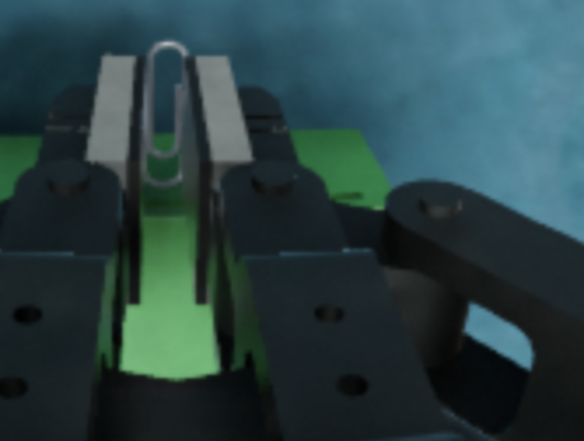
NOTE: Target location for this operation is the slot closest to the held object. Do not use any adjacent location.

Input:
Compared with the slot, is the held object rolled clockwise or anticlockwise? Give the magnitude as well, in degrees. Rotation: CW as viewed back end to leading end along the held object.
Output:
Unclear from this view: probably between 6.0° clockwise and 32.0° anticlockwise. A closer look or another angle would help.
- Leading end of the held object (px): x=163, y=186
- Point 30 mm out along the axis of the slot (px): x=168, y=33
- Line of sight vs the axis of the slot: 60.5°
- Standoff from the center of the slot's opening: 0.6 mm
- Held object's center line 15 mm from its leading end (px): x=164, y=115
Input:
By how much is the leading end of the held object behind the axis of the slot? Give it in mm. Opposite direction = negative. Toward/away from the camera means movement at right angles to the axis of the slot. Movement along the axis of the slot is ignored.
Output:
5.0
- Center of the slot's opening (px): x=168, y=203
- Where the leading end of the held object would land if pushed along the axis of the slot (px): x=163, y=189
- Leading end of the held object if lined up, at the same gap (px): x=168, y=200
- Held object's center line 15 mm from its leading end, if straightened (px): x=162, y=106
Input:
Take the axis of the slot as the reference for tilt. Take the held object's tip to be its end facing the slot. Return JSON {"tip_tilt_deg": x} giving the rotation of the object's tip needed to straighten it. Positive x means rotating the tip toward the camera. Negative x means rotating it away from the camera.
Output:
{"tip_tilt_deg": 11.0}
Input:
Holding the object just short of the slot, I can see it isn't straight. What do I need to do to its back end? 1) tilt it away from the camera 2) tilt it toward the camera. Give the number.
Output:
1
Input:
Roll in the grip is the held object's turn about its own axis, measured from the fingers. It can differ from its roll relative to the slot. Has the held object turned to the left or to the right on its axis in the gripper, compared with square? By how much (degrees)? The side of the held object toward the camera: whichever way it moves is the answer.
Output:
Hard to tell from this view: probably between 31.0° left and 6.0° right. A closer look or another angle would help.
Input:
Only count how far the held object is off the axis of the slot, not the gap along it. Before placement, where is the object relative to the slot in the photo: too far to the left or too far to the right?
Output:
It's too far to the left.
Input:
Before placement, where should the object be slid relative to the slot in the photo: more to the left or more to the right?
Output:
It should be slid more to the right.
